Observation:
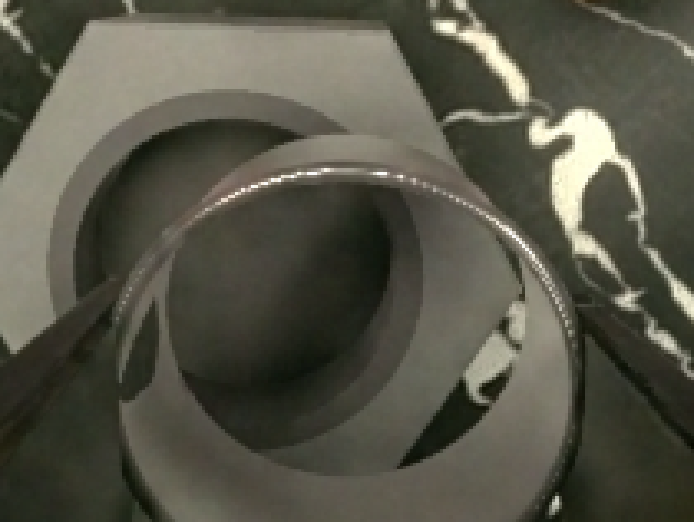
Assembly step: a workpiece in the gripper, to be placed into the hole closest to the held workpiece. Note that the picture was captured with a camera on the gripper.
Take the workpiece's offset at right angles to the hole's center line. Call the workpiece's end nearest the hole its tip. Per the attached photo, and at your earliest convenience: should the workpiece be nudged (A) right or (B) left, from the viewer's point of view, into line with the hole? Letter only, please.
B

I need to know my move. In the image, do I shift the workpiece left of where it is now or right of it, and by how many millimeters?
Left of it, 20 mm

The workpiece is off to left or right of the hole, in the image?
Right

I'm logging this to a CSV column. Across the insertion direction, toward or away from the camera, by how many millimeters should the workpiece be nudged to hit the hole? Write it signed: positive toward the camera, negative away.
-7
